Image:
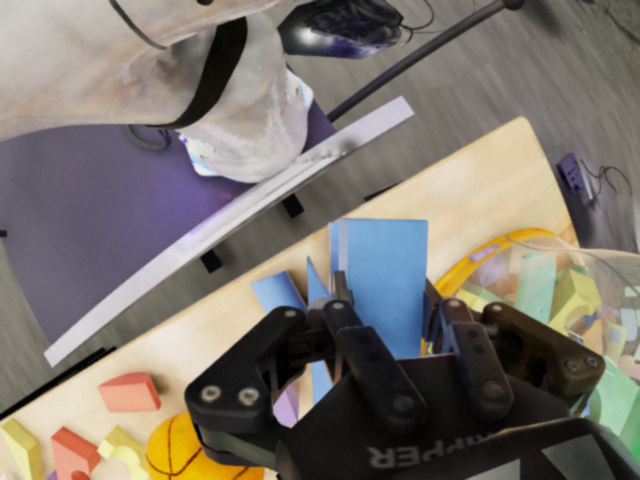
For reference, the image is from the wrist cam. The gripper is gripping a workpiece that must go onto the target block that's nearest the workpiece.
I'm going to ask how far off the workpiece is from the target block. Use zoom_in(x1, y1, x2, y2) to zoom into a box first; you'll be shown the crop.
zoom_in(280, 190, 470, 380)
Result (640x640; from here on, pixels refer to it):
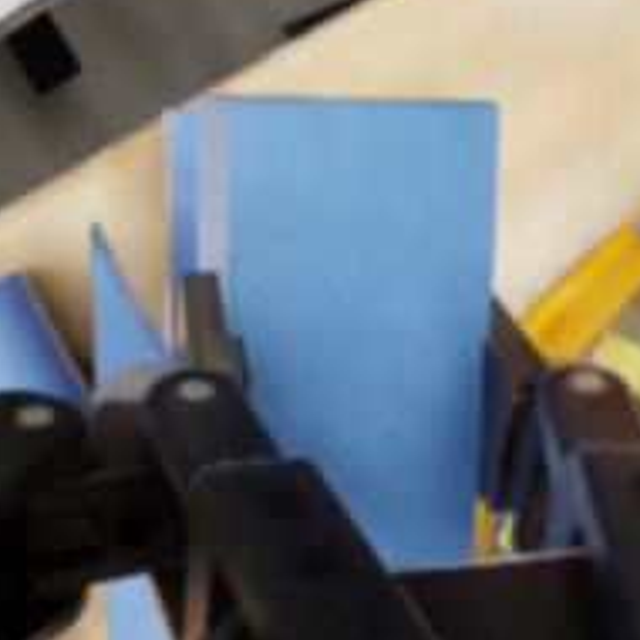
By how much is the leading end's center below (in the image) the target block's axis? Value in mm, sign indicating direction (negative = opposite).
-3.0
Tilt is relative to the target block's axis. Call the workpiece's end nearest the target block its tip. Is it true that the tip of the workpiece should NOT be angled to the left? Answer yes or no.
no
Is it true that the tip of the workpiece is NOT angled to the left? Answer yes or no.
yes
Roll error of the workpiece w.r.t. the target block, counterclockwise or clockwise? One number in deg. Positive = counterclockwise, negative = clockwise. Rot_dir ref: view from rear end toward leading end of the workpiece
-1
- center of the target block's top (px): [240, 249]
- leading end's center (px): [287, 281]
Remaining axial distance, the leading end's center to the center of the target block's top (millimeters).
Hard to tell when looking along the axis: about 52 to 82 mm. A side view would settle it.
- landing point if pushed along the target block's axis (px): [241, 238]
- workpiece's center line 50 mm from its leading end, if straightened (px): [342, 333]
